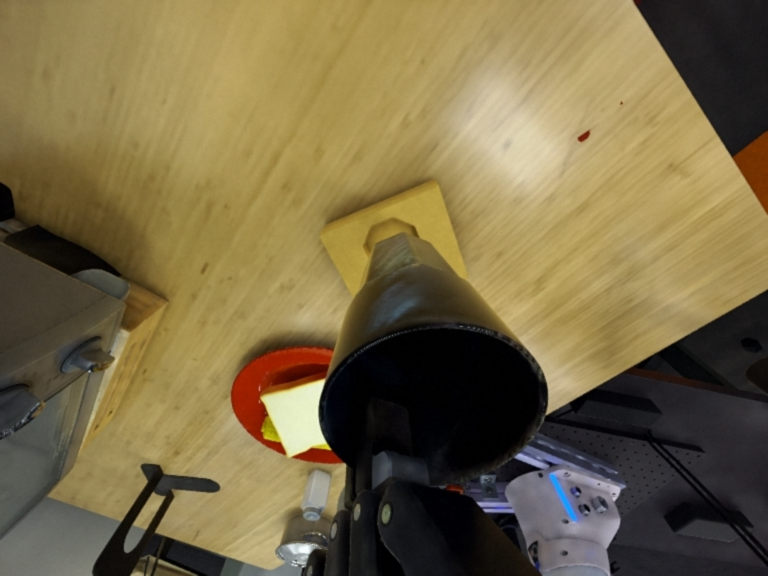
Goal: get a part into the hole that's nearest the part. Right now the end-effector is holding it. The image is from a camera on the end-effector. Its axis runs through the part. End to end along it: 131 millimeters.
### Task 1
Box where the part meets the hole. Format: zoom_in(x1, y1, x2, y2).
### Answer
zoom_in(140, 106, 610, 576)
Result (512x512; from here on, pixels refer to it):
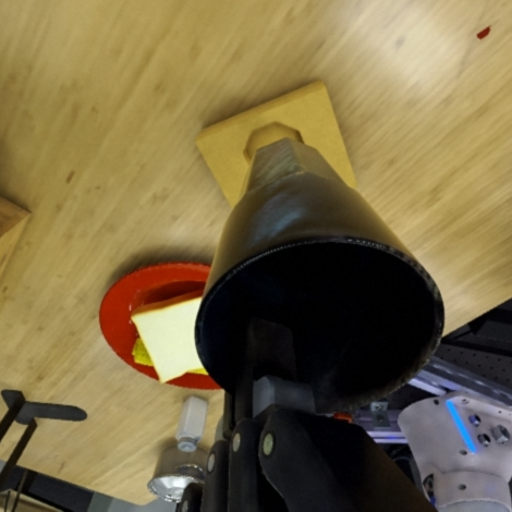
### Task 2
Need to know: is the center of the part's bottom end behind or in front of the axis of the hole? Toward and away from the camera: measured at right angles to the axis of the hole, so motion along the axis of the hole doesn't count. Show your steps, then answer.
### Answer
Leading end at (285, 176), hole at (275, 152)
Gap along the axis ≈ 83.6 mm
Pushed straight in, it lands at (284, 135)
Its miss has a component of 17.8 px toward the viewer
Scale that way ≈ 1.05 px/mm
Offset = 17.8 / 1.05 = 17.0 mm
Final answer: In front
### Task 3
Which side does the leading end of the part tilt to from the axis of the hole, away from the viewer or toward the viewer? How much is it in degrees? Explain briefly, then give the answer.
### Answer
Leading end at (285, 176)
50 mm back along its center line: (293, 213)
If it were straight, that would be at (287, 218)
The difference has a component of 4.6 px toward the viewer
At about 1.58 px/mm, that's 4.6 / 1.58 = 2.9 mm
Its rear end leans asin(2.9 / 50) = 3° that way, so its leading end points away from the viewer
Final answer: Away, 3°
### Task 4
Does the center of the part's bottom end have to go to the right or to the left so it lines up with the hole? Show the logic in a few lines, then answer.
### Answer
Leading end at (285, 176), hole at (275, 152)
Gap along the axis ≈ 83.6 mm
Pushed straight in, it lands at (284, 135)
Its miss has a component of 9.0 px to the right
Scale that way ≈ 1.11 px/mm
Offset = 9.0 / 1.11 = 8.1 mm
Final answer: Left
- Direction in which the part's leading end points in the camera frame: [-0.02, -0.45, 0.89]
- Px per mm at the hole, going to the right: 1.1
